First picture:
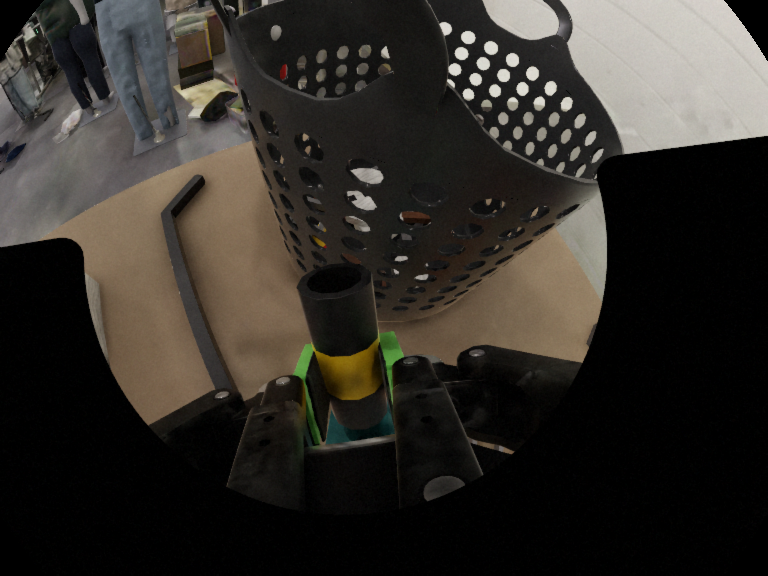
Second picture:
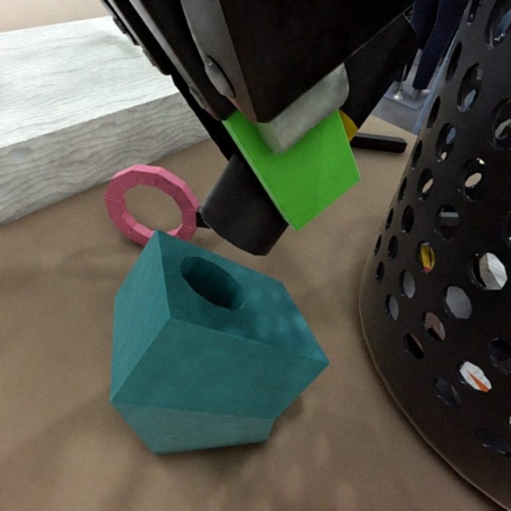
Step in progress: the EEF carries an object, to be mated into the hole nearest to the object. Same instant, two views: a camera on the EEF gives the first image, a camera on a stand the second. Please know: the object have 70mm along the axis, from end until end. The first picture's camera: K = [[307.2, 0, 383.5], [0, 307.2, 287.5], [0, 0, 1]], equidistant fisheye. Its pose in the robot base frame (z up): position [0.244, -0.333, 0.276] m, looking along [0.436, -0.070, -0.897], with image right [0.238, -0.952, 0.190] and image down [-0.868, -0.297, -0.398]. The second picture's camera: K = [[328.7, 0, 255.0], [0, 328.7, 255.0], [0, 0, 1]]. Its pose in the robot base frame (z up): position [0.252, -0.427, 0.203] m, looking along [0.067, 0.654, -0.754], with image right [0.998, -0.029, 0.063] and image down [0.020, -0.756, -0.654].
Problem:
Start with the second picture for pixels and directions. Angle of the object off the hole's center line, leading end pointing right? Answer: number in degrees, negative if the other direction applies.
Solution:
1
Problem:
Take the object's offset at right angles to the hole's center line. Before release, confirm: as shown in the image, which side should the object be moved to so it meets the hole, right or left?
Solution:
Right
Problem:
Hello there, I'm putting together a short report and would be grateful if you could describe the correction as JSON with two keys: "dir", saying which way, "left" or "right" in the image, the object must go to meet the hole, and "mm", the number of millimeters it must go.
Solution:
{"dir": "right", "mm": 4.3}
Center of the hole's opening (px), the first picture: (368, 424)
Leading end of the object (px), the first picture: (360, 407)
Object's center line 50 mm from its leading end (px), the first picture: (342, 325)
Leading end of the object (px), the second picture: (234, 231)
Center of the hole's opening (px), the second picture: (214, 281)
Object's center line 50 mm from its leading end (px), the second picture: (328, 91)
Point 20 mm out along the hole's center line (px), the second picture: (246, 237)
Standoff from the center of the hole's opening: 19.3 mm
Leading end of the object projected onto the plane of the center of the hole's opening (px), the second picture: (203, 274)
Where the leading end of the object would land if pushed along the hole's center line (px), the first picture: (364, 430)
